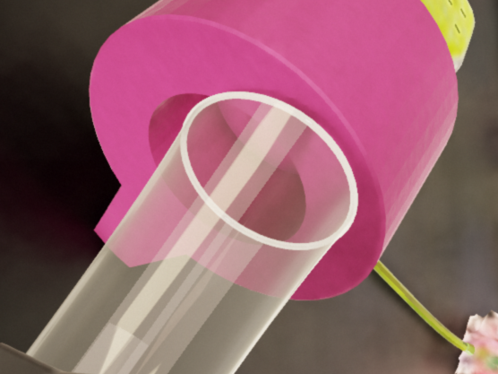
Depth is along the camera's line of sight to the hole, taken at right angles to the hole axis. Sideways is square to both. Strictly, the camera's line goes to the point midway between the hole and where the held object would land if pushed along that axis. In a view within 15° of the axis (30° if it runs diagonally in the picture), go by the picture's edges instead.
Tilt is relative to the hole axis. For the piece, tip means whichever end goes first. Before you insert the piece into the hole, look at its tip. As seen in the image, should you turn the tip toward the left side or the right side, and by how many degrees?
The right side, 3 degrees
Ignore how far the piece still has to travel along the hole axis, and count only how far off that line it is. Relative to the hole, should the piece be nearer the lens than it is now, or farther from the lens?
Farther
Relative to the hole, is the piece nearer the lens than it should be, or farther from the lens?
Nearer
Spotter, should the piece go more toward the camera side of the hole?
No
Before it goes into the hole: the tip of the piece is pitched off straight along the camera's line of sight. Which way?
Away from the lens
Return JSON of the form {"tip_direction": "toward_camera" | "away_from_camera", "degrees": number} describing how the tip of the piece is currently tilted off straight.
{"tip_direction": "away_from_camera", "degrees": 3}
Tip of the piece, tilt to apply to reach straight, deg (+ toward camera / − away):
3°
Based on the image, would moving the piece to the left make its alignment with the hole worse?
No
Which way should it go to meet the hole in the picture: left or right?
Left
